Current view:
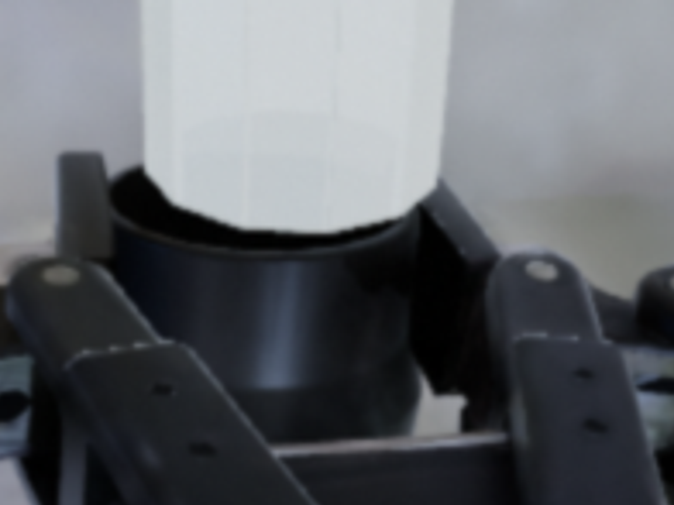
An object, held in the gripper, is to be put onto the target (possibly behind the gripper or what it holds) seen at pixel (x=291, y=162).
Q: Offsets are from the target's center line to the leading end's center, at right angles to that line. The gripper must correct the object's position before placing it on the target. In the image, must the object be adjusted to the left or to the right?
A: To the right
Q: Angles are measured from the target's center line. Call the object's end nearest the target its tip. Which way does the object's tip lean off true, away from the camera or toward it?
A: Away
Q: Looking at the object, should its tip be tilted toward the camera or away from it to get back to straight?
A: toward
